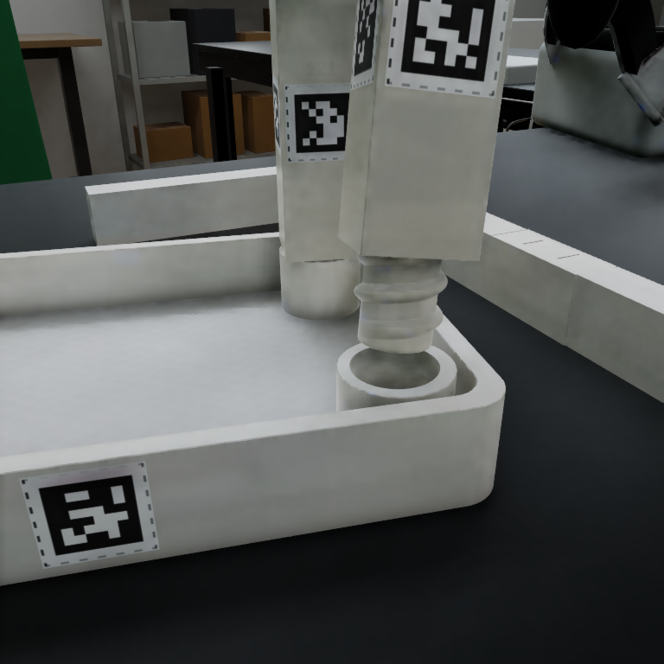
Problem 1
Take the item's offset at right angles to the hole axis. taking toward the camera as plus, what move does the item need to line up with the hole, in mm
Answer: +2.0 mm
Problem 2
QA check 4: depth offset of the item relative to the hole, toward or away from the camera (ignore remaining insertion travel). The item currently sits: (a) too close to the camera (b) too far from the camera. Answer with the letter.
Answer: b
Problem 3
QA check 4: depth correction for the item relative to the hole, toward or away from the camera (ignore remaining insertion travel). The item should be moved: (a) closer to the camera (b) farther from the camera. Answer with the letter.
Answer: a
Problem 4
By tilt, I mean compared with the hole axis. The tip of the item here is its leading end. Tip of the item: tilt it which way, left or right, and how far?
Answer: 4° to the right
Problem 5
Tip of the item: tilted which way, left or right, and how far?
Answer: 4° to the left
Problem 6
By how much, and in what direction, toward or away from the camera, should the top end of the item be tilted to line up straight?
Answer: 11° toward the camera
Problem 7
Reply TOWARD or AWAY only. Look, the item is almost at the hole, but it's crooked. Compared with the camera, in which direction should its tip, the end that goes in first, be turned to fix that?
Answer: AWAY
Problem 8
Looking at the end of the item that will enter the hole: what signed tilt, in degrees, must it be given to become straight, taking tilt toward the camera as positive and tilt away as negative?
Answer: -11°
